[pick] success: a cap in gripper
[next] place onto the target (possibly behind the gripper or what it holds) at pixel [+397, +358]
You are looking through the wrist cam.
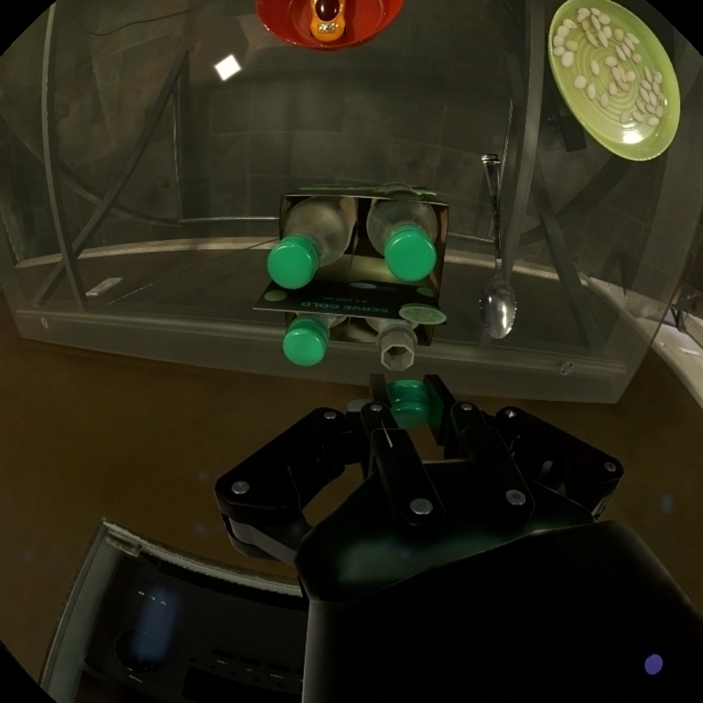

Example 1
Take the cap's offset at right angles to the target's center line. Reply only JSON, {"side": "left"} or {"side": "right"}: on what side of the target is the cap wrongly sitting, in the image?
{"side": "right"}
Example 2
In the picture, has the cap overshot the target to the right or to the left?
It has overshot to the right.
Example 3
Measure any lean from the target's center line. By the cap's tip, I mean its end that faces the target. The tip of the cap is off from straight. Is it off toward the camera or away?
toward
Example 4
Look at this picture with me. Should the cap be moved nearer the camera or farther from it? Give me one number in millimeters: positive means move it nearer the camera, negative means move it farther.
+5 mm
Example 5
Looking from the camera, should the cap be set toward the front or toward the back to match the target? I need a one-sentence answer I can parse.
It should be set toward the front.
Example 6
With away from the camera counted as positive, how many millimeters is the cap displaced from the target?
5 mm
